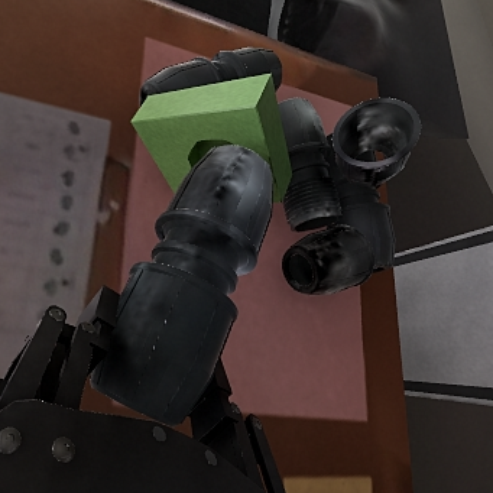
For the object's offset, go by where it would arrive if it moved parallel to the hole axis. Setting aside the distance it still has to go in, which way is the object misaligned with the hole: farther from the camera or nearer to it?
Nearer
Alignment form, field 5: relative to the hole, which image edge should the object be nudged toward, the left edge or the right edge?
Left edge
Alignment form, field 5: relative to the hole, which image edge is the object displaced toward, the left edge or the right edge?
Right edge
